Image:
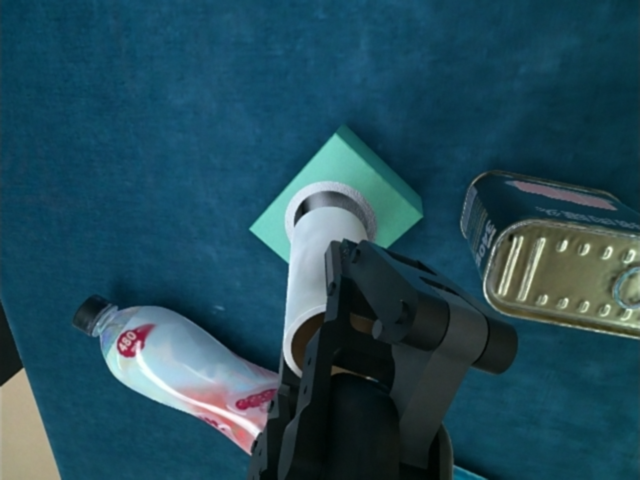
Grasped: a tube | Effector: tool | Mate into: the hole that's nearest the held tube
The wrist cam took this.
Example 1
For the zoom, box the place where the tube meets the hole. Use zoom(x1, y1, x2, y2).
zoom(250, 150, 420, 320)
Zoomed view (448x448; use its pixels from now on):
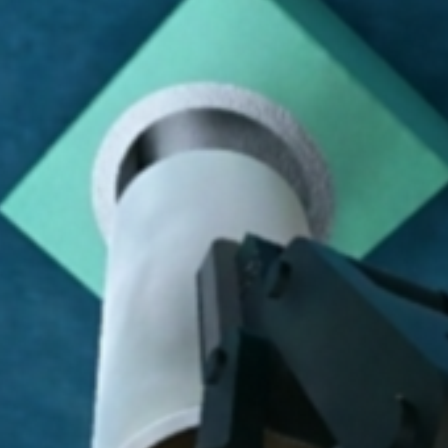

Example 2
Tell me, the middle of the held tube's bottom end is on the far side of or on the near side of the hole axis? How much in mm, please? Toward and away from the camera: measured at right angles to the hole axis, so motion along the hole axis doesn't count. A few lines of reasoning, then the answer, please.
Leading end at (208, 241), hole at (211, 201)
Gap along the axis ≈ 17.3 mm
Pushed straight in, it lands at (220, 212)
Its miss has a component of 6.7 px to the far side
Scale that way ≈ 3.7 px/mm
Offset = 6.7 / 3.7 = 1.8 mm
Final answer: far side, 1.8 mm

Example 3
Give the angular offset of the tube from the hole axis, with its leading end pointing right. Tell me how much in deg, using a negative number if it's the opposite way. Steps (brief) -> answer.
Leading end at (208, 241)
10 mm back along its center line: (210, 261)
If it were straight, that would be at (201, 259)
The difference has a component of 9.2 px right
At about 4.44 px/mm, that's 9.2 / 4.44 = 2.1 mm
Its tail end leans asin(2.1 / 10) = 12° that way, so its leading end points left
Final answer: -12

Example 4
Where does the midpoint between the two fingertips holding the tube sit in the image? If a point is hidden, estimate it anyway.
(201, 401)

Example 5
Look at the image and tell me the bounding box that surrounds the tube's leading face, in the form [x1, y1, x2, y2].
[110, 149, 307, 325]

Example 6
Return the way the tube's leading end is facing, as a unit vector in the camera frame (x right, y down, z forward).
[-0.02, -0.45, 0.89]

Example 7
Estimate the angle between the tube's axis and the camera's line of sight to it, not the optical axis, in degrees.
27°

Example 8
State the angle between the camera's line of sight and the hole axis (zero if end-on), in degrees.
24°
